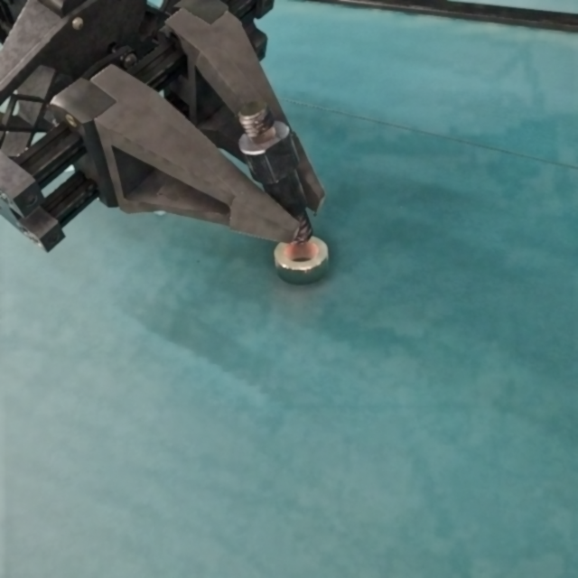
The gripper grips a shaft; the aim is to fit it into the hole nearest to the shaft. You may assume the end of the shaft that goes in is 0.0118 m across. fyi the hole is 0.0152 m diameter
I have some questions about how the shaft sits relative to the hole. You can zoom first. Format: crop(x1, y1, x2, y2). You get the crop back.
crop(230, 130, 390, 290)
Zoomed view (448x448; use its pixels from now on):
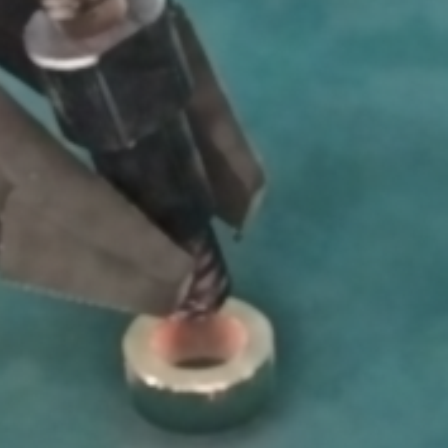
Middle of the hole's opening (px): (198, 340)
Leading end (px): (197, 299)
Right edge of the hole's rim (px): (244, 336)
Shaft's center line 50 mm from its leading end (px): (100, 46)
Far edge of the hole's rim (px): (196, 311)
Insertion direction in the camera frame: [0.07, 0.73, 0.68]
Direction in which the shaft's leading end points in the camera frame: [0.28, 0.61, 0.74]
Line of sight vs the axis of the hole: 51°
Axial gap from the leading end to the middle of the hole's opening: 8.4 mm
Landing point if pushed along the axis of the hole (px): (200, 339)
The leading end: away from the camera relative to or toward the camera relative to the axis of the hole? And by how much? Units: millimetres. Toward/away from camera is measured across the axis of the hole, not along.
Away, 0.2 mm
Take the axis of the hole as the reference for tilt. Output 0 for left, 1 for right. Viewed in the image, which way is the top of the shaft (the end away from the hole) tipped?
0
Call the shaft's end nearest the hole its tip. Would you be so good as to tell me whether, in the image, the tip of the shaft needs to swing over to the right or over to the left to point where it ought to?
It needs to swing 12° over to the left.
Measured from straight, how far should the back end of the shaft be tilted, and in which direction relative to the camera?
7°, away from the camera
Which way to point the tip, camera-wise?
Toward the camera.
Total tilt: 14°
